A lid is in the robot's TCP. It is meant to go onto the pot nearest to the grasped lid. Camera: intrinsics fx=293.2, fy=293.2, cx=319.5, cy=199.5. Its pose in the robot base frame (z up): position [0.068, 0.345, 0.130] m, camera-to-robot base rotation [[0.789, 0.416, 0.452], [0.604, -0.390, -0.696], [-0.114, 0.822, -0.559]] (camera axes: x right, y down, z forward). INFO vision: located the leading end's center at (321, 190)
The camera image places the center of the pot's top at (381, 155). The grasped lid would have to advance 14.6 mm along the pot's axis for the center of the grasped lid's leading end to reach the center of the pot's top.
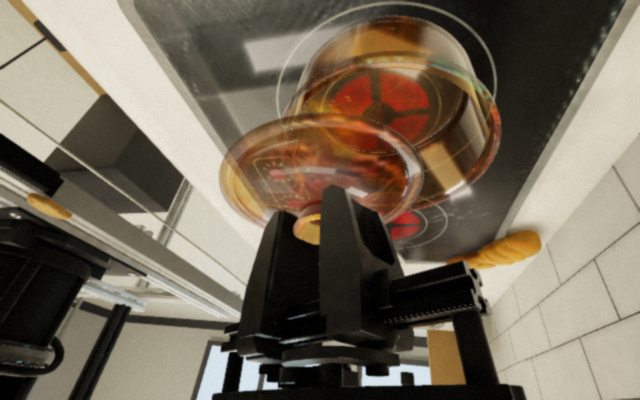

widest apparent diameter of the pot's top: 214 px
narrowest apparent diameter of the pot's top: 149 px
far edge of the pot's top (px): (371, 209)
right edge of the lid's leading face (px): (420, 186)
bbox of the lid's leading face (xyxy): [220, 111, 422, 234]
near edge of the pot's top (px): (399, 58)
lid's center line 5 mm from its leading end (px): (321, 199)
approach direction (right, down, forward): [0.11, -0.82, 0.56]
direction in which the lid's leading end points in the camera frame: [-0.01, -0.83, 0.56]
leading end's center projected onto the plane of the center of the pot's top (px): (324, 164)
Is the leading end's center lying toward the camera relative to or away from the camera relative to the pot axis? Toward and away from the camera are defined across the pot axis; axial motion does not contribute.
away
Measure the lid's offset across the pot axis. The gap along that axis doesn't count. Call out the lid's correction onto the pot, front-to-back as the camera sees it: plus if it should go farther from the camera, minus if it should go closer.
-7.7 mm
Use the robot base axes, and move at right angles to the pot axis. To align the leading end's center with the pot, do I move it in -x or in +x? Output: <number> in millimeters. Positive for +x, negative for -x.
13.6
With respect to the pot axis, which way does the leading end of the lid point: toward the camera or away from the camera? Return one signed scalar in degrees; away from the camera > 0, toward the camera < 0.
-0.6
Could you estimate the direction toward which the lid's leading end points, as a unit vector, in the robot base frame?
[-0.10, -0.07, -0.99]
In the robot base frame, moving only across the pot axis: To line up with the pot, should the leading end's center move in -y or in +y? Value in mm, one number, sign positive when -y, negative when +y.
-21.5
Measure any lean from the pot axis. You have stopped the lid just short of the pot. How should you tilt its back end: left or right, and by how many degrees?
Left, 7.3°
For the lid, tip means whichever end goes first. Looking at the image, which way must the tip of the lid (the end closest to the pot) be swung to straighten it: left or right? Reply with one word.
right
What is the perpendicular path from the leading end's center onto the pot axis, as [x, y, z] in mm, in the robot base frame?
[13.6, 21.5, 0.0]
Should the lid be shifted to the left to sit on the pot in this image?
No
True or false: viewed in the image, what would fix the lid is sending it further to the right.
True
